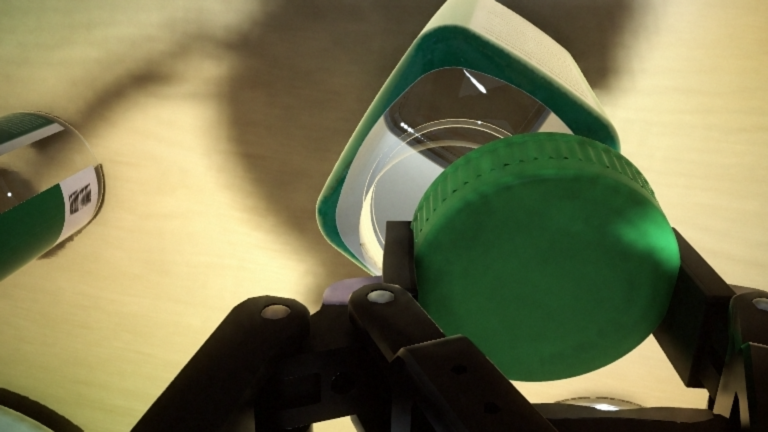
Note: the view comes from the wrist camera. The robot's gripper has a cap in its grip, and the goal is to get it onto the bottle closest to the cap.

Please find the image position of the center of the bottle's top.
(455, 213)
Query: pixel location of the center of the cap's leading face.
(532, 244)
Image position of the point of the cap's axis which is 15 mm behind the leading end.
(542, 283)
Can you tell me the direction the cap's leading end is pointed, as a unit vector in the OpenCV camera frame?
[0.04, -0.53, 0.85]
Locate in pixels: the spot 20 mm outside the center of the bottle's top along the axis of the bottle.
(450, 241)
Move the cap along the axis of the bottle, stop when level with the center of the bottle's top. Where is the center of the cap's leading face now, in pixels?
(527, 195)
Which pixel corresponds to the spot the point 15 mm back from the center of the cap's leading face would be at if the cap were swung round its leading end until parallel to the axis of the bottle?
(534, 272)
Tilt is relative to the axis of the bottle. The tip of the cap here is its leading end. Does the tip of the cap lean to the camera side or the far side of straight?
It leans to the camera side, by 10°.
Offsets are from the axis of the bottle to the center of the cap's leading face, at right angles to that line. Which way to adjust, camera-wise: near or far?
Far.
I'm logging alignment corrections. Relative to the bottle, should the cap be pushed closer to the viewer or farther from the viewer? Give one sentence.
It should be pushed farther from the viewer.
